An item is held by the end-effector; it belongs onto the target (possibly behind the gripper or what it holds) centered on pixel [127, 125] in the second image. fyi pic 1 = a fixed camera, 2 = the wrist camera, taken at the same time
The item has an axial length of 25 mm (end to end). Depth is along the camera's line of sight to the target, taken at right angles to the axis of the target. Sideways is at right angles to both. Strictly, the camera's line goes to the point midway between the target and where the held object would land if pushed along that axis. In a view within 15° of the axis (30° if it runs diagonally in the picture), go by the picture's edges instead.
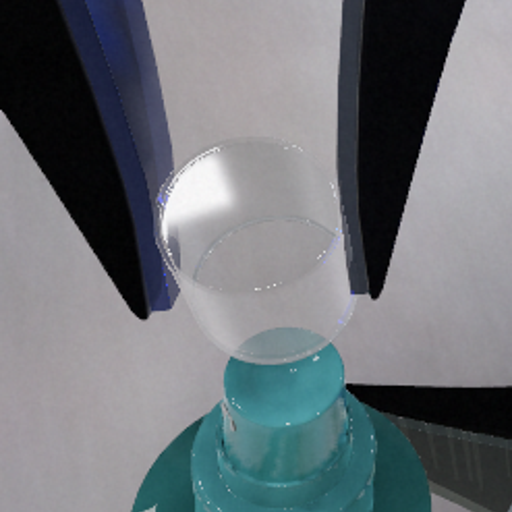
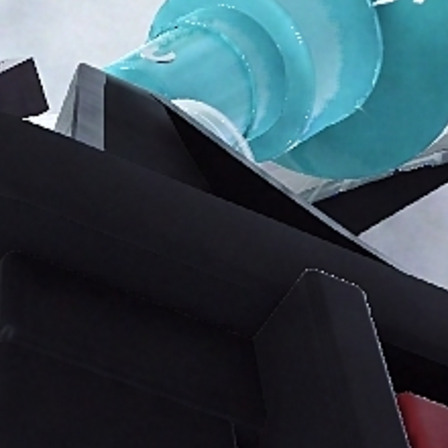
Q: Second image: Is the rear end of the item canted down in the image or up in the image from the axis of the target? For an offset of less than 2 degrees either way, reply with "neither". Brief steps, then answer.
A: Leading end at [186, 191]
10 mm back along its center line: [126, 201]
If it were straight, that would be at [136, 224]
The difference has a component of 25.4 px up in the image
At about 9.56 px/mm, that's 25.4 / 9.56 = 2.7 mm
Its rear end leans asin(2.7 / 10) = 16° that way, so its leading end points down in the image
Final answer: up
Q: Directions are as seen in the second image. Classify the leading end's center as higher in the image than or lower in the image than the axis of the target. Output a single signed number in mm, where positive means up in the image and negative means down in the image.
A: -9.9
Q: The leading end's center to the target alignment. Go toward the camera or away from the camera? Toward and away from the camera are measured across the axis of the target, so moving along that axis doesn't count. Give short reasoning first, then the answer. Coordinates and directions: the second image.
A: The second image: leading end at [186, 191], target at [127, 125]
The first image: leading end at [276, 288], target at [285, 373]
Let g be the gap along the axis, d the offset away from the second image's camera, and s the offset downward in the second image
s ≈ 9.9 mm
In the second image it looks -2.2 mm out along the axis: 0.64 g + 0.77 d - 0.04 s = -2.2
In the first image it looks -1.1 mm across the axis (right is positive): 0.93 d + 0.36 s = -1.1
Solving: g = 3.2 mm, d = -5.0 mm
Final answer: away
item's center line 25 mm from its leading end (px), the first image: [249, 211]
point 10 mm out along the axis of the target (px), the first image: [285, 332]
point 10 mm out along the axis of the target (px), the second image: [76, 153]
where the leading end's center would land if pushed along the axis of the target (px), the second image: [201, 182]
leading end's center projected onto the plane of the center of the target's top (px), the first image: [276, 301]
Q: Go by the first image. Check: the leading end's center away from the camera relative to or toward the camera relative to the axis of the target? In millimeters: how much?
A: away, 11.0 mm
